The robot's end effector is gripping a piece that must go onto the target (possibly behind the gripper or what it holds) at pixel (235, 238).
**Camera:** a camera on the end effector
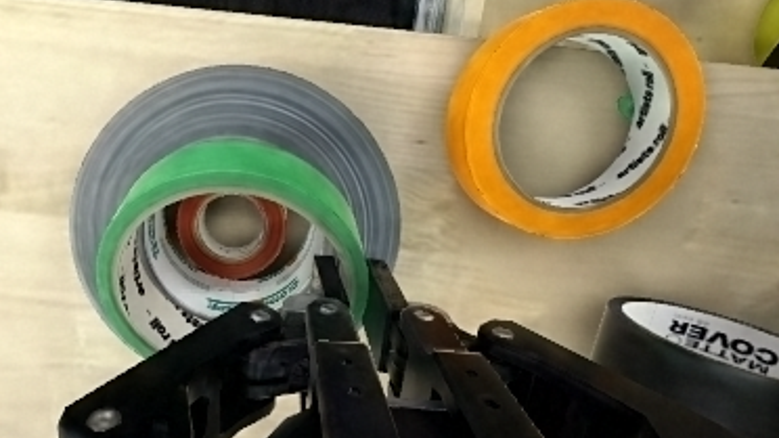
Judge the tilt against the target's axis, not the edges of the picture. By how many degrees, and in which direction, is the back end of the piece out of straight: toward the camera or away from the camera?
17°, away from the camera

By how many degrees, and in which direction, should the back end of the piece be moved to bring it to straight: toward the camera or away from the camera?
17°, toward the camera

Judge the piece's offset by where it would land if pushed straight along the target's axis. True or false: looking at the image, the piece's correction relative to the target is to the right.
False
